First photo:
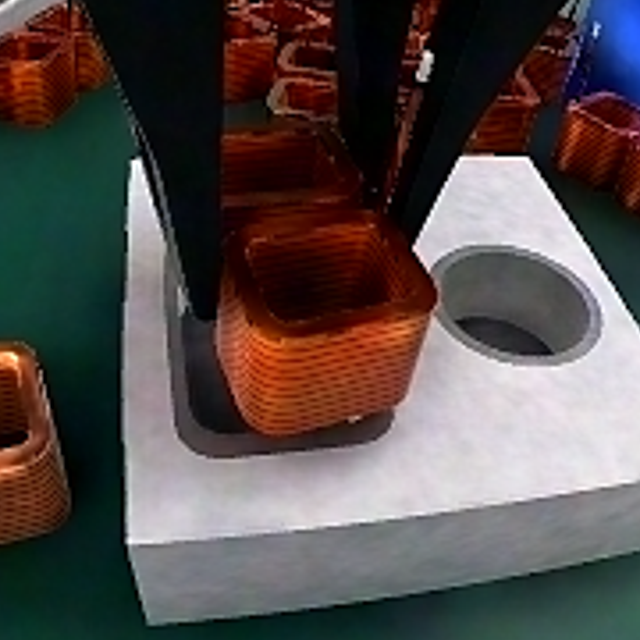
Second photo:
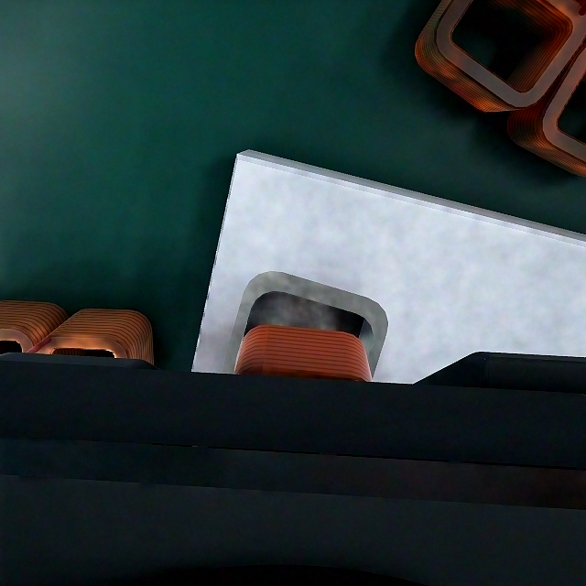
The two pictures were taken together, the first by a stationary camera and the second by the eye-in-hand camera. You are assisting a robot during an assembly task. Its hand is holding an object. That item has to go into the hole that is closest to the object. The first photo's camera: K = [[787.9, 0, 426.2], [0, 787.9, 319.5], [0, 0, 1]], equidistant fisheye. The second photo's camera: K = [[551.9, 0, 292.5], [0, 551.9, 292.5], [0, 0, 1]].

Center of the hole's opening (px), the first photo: (265, 313)
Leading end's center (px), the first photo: (284, 307)
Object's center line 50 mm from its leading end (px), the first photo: (317, 57)
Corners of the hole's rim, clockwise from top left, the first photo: (175, 228), (324, 223), (381, 421), (187, 437)
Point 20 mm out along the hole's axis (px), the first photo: (269, 227)
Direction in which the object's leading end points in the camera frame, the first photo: [-0.20, 0.69, 0.70]
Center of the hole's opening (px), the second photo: (290, 399)
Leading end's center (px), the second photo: (298, 422)
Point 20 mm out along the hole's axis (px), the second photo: (287, 441)
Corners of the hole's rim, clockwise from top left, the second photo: (253, 285), (380, 316), (323, 501), (209, 475)
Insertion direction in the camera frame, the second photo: [0.03, -0.28, 0.96]
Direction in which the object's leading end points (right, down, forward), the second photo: [0.02, -0.34, 0.94]
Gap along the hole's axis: 4.4 mm
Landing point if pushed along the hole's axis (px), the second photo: (298, 413)
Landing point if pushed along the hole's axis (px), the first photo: (283, 325)

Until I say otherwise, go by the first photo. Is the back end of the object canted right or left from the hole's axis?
Right

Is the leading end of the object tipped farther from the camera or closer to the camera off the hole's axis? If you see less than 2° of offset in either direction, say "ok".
Farther

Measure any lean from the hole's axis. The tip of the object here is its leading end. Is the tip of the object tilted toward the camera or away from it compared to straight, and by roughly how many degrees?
Away from the camera, 3°

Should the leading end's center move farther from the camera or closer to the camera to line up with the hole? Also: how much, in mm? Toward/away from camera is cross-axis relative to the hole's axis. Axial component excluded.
Farther, 2.9 mm

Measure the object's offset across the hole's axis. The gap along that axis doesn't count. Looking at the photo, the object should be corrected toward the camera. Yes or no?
No

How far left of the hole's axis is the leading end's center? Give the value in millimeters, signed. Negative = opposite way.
-3.6

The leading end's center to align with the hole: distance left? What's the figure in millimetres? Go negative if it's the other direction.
+3.6

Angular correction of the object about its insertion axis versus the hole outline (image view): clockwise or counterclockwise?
clockwise
